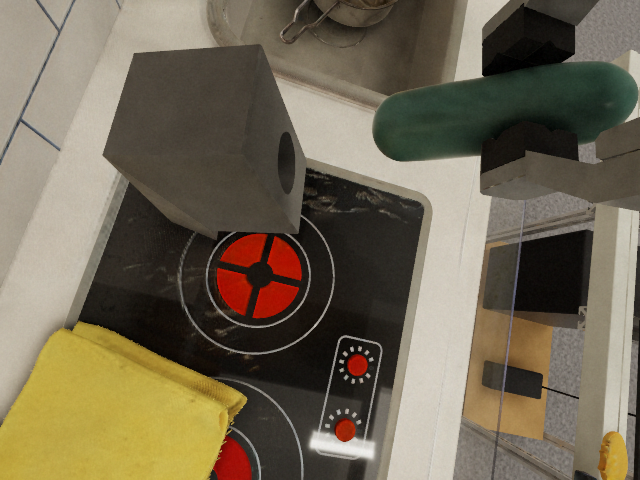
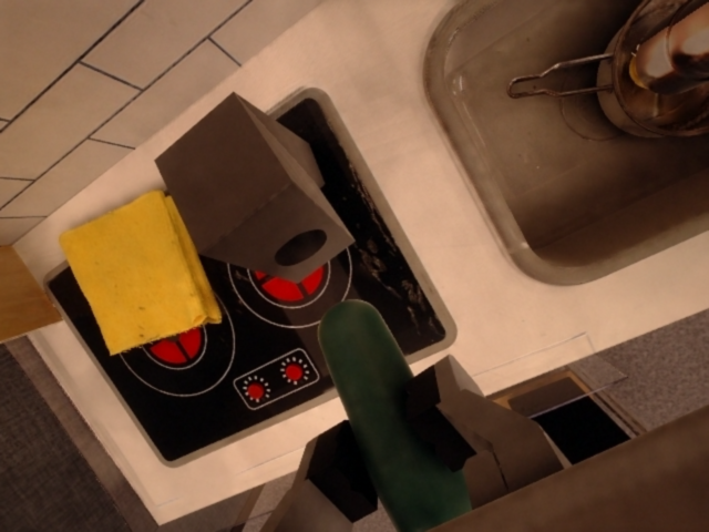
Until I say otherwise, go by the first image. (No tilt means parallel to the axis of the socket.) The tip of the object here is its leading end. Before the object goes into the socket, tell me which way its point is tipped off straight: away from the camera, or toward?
Away
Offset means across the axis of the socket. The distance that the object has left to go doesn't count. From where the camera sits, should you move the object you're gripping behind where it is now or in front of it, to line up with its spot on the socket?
Behind
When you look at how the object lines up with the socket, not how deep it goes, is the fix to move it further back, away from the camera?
Yes
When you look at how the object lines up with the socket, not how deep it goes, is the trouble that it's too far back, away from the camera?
No
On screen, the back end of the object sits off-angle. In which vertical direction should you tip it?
Down
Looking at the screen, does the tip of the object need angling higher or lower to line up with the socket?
Higher
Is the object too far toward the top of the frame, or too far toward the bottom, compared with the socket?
Too far toward the top
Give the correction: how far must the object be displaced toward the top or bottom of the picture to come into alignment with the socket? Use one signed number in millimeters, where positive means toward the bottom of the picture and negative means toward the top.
+11.4 mm
